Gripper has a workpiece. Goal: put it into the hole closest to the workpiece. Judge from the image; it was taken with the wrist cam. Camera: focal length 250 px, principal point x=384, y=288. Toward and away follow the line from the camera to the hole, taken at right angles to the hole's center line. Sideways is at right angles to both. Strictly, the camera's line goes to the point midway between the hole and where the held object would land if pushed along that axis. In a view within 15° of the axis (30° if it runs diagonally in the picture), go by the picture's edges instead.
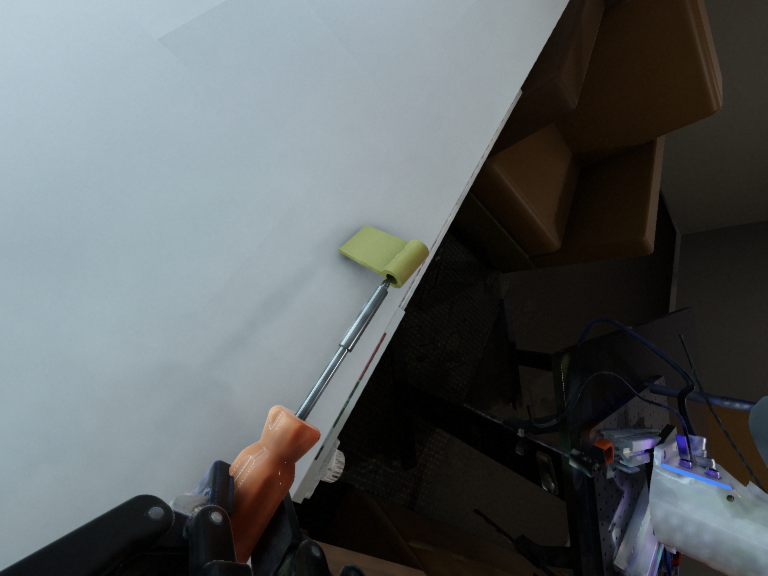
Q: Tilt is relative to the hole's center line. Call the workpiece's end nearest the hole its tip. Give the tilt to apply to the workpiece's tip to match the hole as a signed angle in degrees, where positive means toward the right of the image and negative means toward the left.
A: +8°
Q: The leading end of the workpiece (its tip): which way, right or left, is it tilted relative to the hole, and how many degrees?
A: Left, 8°
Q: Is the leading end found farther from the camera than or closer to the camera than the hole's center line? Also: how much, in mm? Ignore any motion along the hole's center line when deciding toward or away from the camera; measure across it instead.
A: closer, 0.1 mm
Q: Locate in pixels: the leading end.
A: x=389, y=277
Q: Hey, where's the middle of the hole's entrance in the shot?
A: x=391, y=279
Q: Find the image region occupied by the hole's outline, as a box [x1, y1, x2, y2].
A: [386, 273, 397, 284]
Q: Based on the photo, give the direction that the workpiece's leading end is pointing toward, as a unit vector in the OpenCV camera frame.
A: [0.48, -0.75, 0.45]
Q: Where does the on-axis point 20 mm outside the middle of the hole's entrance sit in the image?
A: x=374, y=298
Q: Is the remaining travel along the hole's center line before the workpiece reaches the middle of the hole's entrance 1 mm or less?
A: yes
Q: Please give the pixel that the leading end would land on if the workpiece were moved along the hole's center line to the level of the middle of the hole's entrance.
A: x=390, y=277
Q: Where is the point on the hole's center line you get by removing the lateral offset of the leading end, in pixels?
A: x=391, y=279
